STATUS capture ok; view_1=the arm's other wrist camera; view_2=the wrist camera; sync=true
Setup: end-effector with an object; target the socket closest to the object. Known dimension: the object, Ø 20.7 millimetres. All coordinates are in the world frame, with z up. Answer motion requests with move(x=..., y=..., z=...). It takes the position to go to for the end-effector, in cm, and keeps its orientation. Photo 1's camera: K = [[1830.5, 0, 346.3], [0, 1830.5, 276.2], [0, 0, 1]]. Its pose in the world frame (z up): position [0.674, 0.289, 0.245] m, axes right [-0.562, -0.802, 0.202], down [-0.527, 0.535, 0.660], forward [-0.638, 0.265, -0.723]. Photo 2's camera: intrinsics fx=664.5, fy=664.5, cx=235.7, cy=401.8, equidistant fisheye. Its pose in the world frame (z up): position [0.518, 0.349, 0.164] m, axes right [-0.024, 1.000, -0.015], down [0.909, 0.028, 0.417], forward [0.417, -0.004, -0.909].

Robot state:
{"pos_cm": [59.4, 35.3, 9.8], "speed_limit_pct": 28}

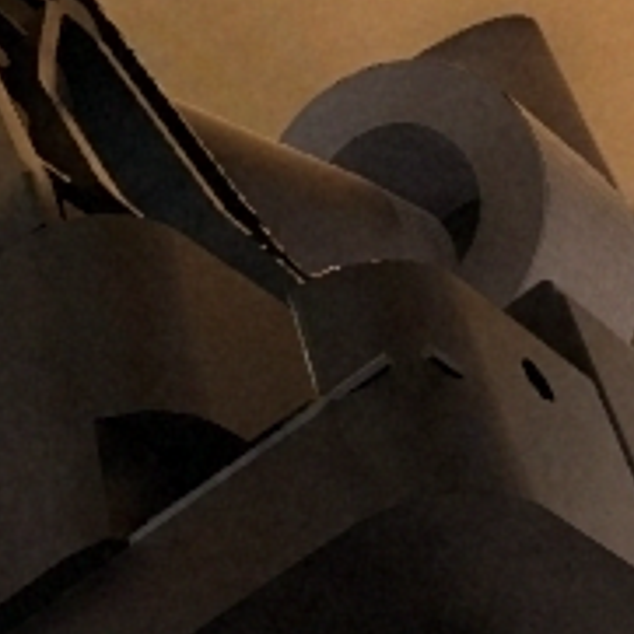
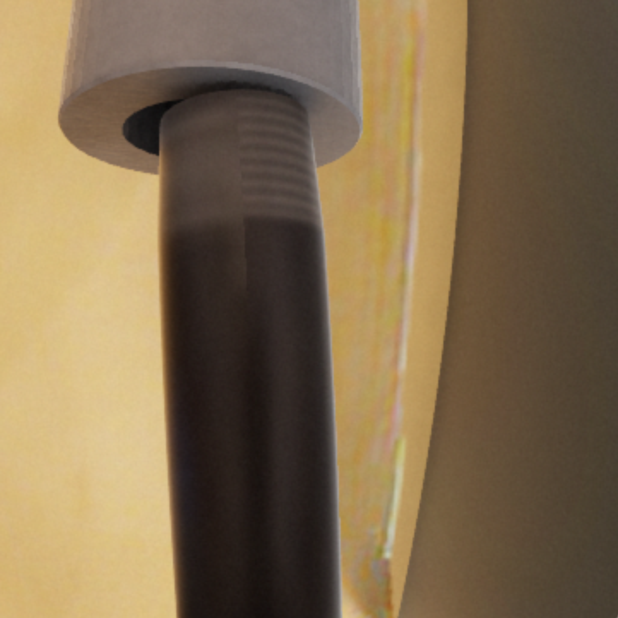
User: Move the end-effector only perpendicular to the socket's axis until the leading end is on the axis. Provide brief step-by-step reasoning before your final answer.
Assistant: Now at [59.4, 35.3, 9.8]
Move by [0.3, -0.4, -0.8]
x: 59.4 + 0.3 = 59.7
y: 35.3 - 0.4 = 34.9
z: 9.8 - 0.8 = 9.0
Final answer: move(x=59.7, y=34.9, z=9.0)
